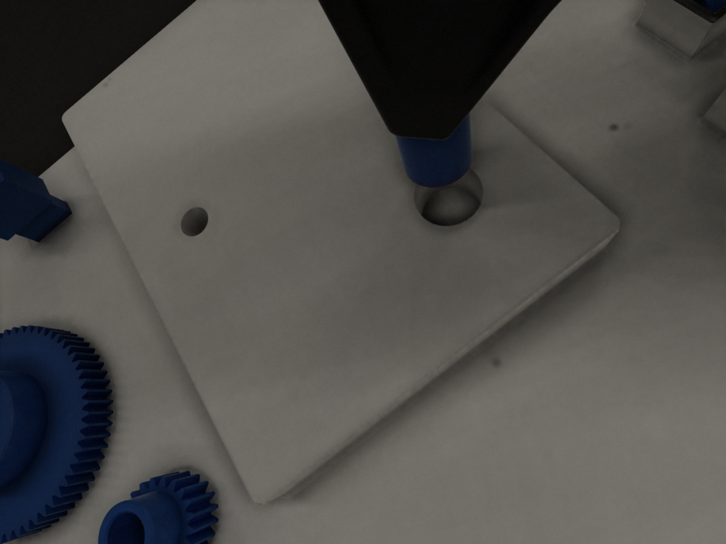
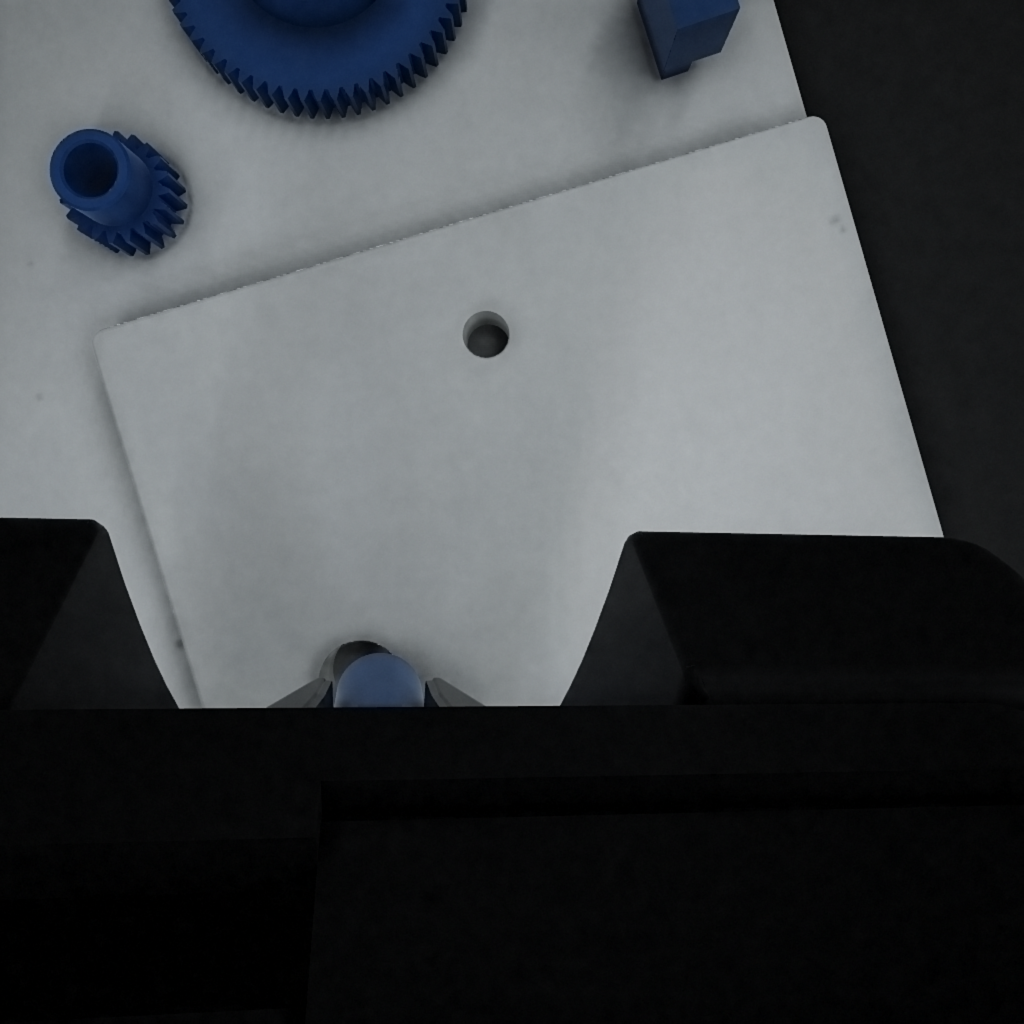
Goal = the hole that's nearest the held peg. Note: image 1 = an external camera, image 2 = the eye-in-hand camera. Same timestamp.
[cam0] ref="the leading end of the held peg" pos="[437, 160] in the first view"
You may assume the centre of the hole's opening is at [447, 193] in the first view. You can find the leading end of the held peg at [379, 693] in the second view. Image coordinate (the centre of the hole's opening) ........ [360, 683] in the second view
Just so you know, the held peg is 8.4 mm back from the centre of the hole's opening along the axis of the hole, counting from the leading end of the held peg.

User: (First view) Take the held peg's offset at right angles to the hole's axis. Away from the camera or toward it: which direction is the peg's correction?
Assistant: Toward the camera.

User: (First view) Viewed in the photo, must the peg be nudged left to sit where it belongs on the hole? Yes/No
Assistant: No

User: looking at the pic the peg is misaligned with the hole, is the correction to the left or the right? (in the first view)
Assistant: to the right

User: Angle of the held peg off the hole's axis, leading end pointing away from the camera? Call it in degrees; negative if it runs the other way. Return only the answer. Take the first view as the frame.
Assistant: -9

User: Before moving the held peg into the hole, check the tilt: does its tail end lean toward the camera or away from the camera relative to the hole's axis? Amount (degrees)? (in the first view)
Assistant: Away, 9°

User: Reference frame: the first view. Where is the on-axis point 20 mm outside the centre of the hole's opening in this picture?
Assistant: [440, 152]

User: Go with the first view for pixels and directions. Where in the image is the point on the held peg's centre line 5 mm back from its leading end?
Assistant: [435, 146]

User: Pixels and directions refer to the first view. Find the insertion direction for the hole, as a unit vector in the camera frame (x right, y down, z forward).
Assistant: [0.26, 0.26, 0.93]

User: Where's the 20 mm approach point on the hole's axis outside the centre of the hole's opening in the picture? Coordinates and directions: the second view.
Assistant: [340, 707]

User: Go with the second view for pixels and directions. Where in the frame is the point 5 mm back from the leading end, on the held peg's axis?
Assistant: [379, 701]

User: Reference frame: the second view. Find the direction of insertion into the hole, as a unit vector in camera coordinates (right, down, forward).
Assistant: [0.01, -0.02, 1.00]

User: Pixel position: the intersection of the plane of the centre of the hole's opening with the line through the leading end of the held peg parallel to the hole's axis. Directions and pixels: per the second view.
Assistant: [386, 684]

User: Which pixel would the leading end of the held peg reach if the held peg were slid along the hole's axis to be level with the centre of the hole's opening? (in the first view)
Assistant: [441, 177]
